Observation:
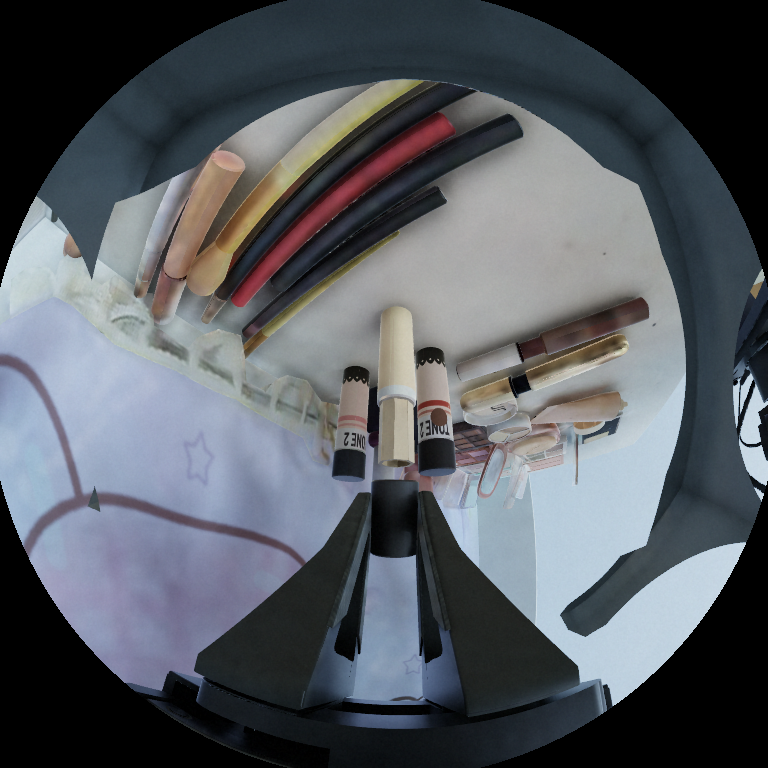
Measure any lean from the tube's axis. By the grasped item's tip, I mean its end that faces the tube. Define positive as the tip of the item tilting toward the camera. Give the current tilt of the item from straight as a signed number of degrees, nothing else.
8
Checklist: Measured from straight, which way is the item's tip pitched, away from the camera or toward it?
The tip is pitched 8° toward the camera.
